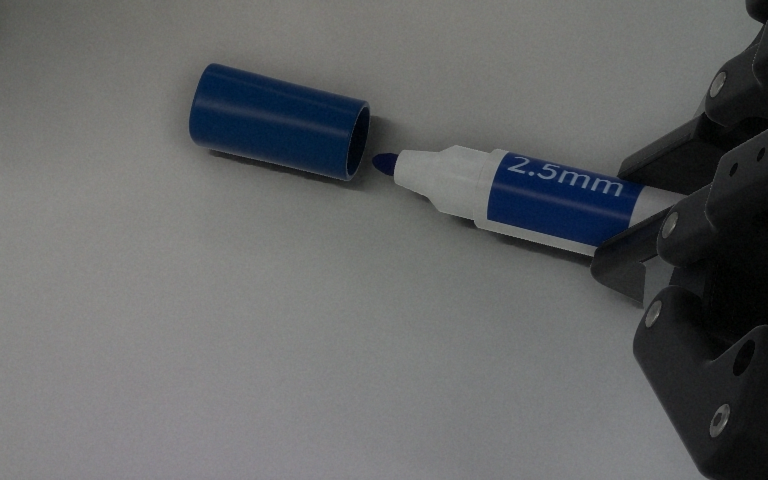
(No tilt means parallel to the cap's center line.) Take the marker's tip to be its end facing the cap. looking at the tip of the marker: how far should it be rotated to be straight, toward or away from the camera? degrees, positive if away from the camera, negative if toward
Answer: -7°

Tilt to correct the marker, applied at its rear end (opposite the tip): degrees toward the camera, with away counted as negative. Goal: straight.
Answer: -7°

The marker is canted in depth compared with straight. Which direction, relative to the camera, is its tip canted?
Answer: Away from the camera

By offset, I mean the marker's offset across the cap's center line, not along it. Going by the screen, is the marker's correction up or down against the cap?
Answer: The correction is up on the screen.

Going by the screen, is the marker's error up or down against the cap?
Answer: The error is down on the screen.
